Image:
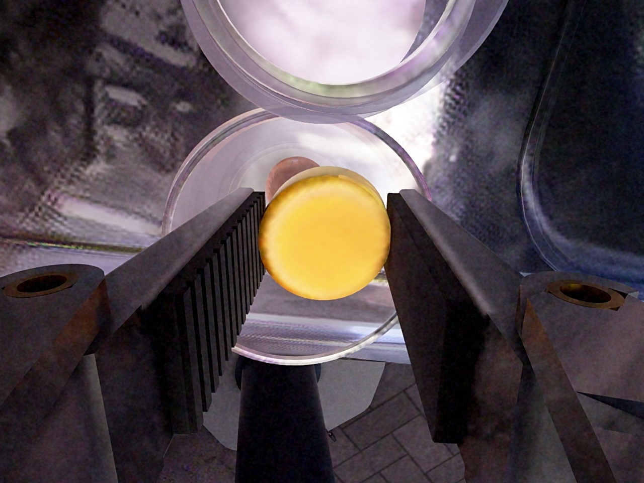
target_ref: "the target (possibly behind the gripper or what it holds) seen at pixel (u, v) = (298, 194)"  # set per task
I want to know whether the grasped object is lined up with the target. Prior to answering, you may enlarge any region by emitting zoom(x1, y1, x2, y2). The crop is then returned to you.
zoom(220, 150, 410, 340)
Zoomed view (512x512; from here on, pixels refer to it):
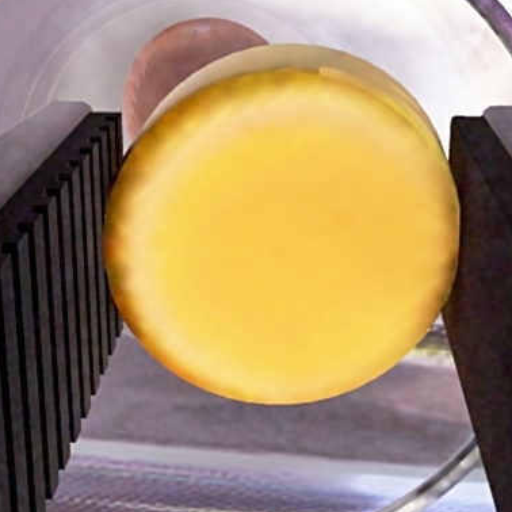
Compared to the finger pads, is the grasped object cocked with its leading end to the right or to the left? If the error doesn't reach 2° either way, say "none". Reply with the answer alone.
none
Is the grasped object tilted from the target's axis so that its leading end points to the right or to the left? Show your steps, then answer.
Leading end at (284, 202)
10 mm back along its center line: (284, 236)
If it were straight, that would be at (300, 235)
The difference has a component of 16.0 px to the left
At about 10.98 px/mm, that's 16.0 / 10.98 = 1.5 mm
Its rear end leans asin(1.5 / 10) = 9° that way, so its leading end points to the right
Final answer: right
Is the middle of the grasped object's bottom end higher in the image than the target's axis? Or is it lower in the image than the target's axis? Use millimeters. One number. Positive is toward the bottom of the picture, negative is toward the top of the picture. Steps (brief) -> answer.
Leading end at (284, 202), target at (212, 119)
Gap along the axis ≈ 46.2 mm
Pushed straight on, it lands at (237, 98)
Its miss has a component of 20.1 px toward the top of the picture
Scale that way ≈ 7.23 px/mm
Offset = 20.1 / 7.23 = 2.8 mm
Final answer: -2.8
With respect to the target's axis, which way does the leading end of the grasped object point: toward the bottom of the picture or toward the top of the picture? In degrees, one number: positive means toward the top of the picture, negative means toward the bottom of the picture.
0
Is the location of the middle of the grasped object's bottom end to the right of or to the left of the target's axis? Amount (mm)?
right, 3.4 mm
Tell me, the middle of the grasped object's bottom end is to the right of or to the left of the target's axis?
right
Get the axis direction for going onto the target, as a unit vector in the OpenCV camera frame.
[-0.13, -0.34, 0.93]
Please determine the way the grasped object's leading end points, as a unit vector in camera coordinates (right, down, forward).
[0.01, -0.34, 0.94]
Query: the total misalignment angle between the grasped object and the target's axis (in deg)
8°
